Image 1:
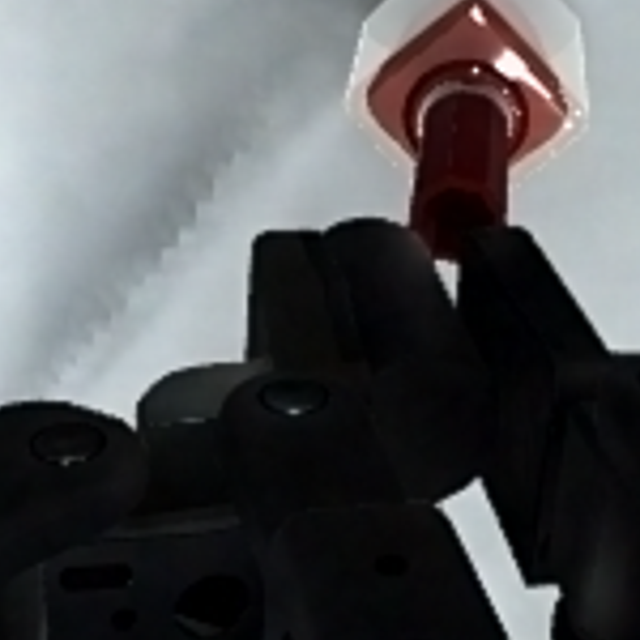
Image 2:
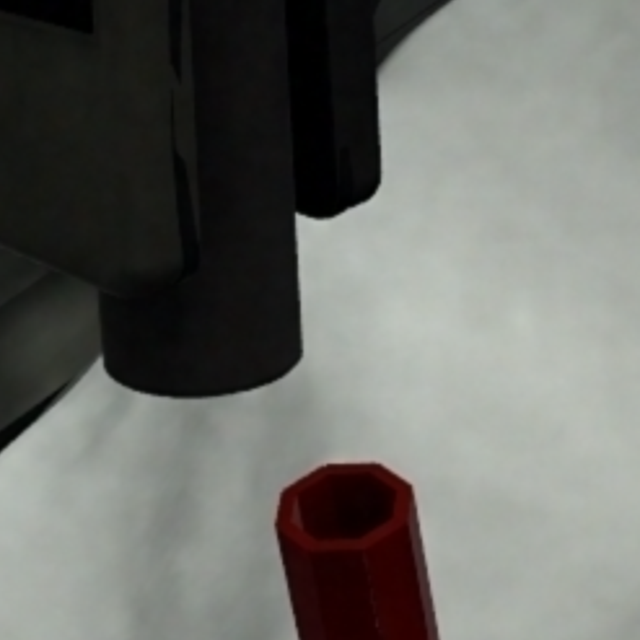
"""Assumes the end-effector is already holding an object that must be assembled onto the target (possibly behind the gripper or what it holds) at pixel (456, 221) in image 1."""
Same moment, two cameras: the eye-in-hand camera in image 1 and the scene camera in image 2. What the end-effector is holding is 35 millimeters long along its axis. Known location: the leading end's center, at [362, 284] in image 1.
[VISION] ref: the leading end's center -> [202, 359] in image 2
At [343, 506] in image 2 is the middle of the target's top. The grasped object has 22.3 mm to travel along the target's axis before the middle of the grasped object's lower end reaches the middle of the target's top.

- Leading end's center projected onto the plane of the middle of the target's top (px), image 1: [379, 196]
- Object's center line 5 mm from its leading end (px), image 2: [199, 304]
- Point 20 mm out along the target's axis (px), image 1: [449, 301]
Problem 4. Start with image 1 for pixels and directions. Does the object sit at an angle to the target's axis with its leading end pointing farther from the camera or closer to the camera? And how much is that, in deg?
Farther, 6°
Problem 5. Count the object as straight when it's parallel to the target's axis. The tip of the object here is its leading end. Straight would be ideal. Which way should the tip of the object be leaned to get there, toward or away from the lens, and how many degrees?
Toward the lens, 6°
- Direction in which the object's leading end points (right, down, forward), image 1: [0.01, -0.25, 0.97]
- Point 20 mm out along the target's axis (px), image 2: [309, 328]
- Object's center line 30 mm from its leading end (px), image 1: [410, 412]
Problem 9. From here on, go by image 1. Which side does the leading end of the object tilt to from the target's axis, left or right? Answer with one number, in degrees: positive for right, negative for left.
-14
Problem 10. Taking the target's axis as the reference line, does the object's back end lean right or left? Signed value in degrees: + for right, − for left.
+14
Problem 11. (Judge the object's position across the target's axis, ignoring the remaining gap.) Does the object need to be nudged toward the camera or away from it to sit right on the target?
Away from it
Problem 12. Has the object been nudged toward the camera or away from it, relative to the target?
Toward it
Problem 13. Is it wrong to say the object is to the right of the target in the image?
Yes
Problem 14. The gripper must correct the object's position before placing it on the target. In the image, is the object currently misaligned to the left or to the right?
To the left
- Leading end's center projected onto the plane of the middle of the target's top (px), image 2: [246, 557]
